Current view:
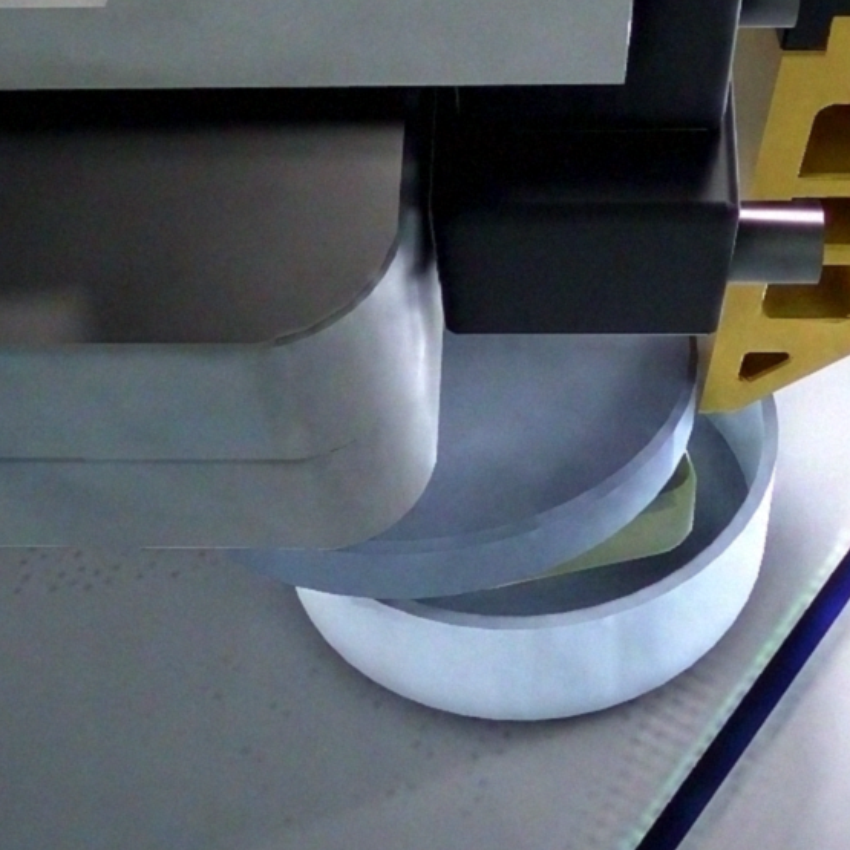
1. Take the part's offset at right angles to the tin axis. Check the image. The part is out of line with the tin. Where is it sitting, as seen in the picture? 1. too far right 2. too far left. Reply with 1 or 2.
2
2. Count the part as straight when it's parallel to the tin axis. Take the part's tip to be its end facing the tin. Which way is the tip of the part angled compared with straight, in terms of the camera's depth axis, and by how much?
Toward the camera, 5°
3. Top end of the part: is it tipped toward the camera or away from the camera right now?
away
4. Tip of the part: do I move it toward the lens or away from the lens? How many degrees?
Away from the lens, 5°
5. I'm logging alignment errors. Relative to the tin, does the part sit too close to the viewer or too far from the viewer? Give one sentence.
It sits too far from the viewer.
